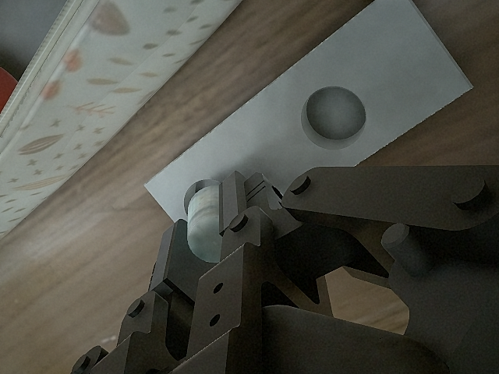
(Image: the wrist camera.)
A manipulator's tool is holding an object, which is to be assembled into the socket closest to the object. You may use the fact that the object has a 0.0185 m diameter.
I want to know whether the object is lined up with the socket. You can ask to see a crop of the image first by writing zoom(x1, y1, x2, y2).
zoom(150, 130, 290, 270)
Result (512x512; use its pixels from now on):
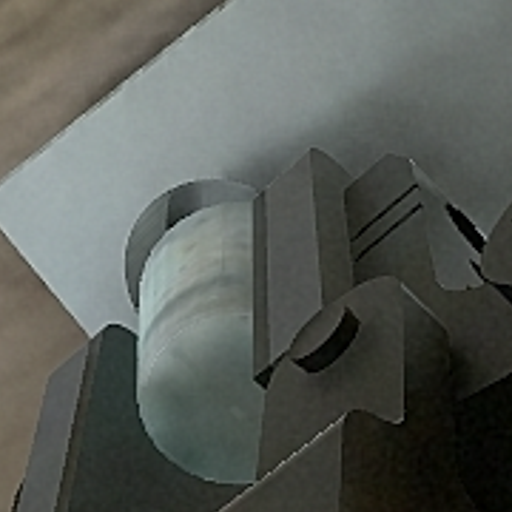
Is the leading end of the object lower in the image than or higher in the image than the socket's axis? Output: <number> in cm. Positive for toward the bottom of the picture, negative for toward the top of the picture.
-0.21
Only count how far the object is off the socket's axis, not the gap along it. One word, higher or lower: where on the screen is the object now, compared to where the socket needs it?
higher
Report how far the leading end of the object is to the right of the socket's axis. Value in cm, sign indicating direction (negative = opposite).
0.47
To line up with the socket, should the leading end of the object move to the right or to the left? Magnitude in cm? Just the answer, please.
0.47 cm left
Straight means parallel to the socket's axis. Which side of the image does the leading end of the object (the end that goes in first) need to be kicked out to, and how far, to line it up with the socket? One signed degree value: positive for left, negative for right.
-16°
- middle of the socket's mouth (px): [223, 278]
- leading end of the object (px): [243, 298]
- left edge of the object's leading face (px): [139, 300]
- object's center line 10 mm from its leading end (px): [241, 346]
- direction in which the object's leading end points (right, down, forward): [-0.04, -0.36, 0.93]
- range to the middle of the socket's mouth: 18.7 cm
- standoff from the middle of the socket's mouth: 0.88 cm
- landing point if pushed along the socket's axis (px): [271, 262]
